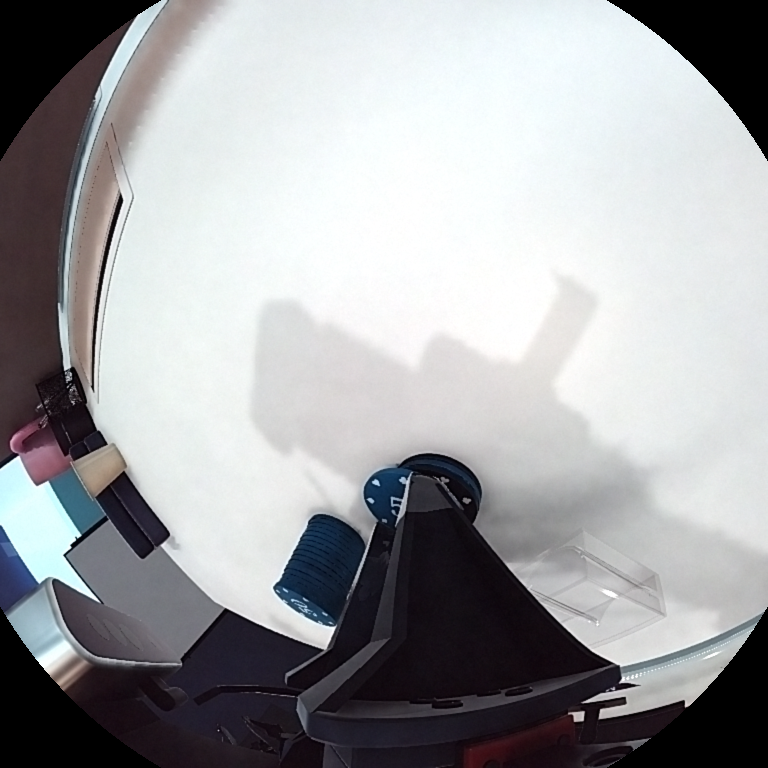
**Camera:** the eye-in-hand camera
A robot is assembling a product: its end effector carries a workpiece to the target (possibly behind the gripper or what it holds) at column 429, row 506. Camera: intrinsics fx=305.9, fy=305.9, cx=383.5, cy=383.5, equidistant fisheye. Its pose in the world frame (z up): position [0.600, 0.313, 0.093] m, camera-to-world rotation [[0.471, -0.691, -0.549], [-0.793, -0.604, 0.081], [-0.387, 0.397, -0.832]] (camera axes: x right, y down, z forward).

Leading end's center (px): (410, 504)
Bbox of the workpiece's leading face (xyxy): [366, 467, 457, 535]
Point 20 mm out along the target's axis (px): (413, 544)
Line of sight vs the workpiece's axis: 53°
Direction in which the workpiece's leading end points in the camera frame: [0.43, -0.44, 0.79]
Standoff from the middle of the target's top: 3.9 mm
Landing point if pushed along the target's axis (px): (413, 497)
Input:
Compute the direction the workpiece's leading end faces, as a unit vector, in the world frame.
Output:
[0.07, -0.01, -1.00]
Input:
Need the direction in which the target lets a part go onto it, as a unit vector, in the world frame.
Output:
[0.00, 0.00, -1.00]
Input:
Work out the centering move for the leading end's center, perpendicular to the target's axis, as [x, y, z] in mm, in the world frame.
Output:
[1.5, -7.2, 0.0]
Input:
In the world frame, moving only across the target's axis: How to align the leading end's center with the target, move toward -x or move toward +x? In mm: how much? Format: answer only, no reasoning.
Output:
+x, 1.5 mm
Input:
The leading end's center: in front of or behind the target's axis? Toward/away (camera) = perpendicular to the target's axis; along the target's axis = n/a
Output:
In front
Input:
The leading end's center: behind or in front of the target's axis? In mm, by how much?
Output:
In front, 1.0 mm
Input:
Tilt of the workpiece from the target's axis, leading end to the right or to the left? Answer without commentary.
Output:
Right
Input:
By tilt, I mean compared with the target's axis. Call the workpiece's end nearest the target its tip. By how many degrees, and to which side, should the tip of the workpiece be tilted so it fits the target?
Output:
2° to the left
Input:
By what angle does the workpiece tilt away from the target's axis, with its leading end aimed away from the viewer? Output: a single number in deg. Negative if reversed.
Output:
-3
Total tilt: 4°
